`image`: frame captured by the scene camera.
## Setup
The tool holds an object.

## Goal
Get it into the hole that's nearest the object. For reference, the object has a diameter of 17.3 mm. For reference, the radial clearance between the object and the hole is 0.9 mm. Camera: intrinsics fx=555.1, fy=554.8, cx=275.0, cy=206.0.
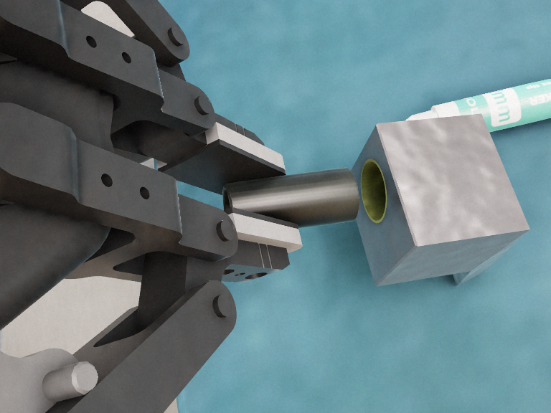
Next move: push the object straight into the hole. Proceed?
No. Shift the object 0.9 mm nearer to the camera. Then push it straight in.

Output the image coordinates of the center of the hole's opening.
[373, 191]

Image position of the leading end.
[349, 194]

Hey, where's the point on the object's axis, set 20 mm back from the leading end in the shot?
[288, 202]

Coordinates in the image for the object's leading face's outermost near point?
[359, 193]

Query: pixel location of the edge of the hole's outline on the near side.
[385, 189]

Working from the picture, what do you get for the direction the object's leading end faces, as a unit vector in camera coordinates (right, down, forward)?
[0.97, -0.13, 0.23]

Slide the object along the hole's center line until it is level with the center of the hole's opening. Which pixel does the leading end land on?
[372, 191]

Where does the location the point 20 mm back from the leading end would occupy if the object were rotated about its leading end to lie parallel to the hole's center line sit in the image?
[288, 201]
